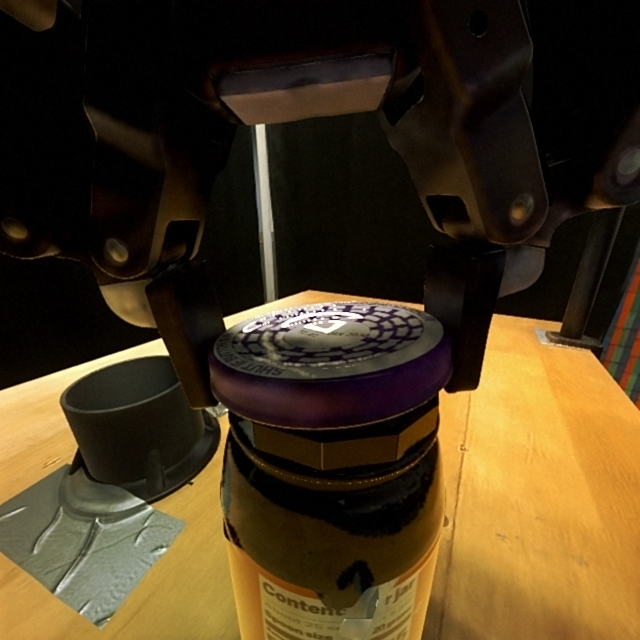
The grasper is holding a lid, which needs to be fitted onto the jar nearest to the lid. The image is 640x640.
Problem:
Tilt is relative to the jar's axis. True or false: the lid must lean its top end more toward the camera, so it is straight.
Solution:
True
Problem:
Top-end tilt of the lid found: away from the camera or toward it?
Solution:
The top end is tilted 2° away from the camera.
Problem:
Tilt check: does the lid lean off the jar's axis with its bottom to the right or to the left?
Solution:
Right
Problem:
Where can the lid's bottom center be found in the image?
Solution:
(328, 355)
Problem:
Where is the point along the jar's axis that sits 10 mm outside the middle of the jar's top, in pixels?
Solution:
(333, 336)
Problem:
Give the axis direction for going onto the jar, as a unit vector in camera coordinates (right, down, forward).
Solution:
[0.00, 0.95, 0.32]
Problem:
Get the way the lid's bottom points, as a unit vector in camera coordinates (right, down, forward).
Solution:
[0.09, 0.96, 0.28]
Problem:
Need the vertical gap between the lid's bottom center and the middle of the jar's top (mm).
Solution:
3 mm
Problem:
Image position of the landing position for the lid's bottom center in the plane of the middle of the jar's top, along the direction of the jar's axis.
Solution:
(328, 365)
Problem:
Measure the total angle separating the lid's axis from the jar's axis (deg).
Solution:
5 deg
